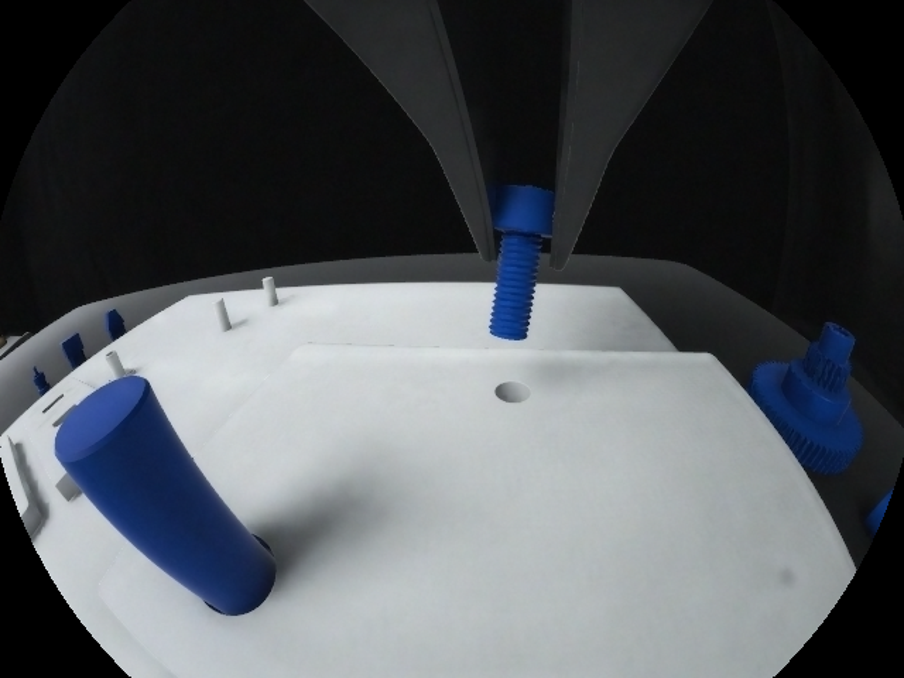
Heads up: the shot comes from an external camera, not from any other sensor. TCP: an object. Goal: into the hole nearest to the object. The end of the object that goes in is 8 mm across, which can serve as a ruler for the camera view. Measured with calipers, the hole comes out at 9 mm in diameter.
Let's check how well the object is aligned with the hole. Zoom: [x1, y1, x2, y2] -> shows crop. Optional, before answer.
[310, 80, 690, 460]
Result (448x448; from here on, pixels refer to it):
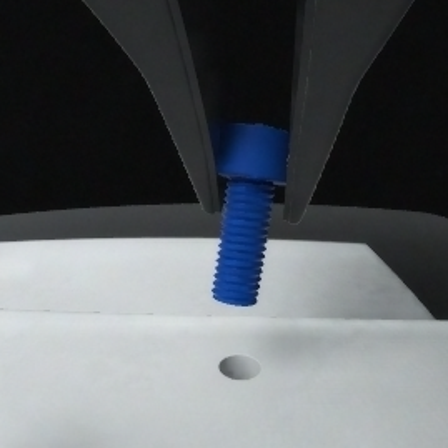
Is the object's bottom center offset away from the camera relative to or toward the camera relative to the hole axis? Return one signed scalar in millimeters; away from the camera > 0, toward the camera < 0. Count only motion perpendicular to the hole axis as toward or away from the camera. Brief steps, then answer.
Bottom at [233, 298], hole at [240, 366]
Gap along the axis ≈ 20.5 mm
Pushed straight in, it lands at [229, 391]
Its miss has a component of 25.4 px toward the camera
Scale that way ≈ 2.98 px/mm
Offset = 25.4 / 2.98 = 8.5 mm
So: -8.5
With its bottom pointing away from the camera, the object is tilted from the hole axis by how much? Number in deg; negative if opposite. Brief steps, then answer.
If it were straight, the object would be seen about 63° from end-on
It's seen about 75° from end-on
Its upper end leans 75 - 63 = 12° away from the camera, so its bottom points toward the camera
So: -12
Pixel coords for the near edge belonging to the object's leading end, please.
[234, 305]
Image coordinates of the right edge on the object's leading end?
[257, 302]
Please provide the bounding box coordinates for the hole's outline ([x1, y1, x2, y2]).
[219, 354, 260, 379]
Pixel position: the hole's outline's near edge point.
[239, 379]
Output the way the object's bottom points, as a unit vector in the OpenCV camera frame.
[-0.11, 0.95, 0.29]
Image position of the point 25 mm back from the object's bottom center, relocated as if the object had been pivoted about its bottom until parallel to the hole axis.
[235, 148]
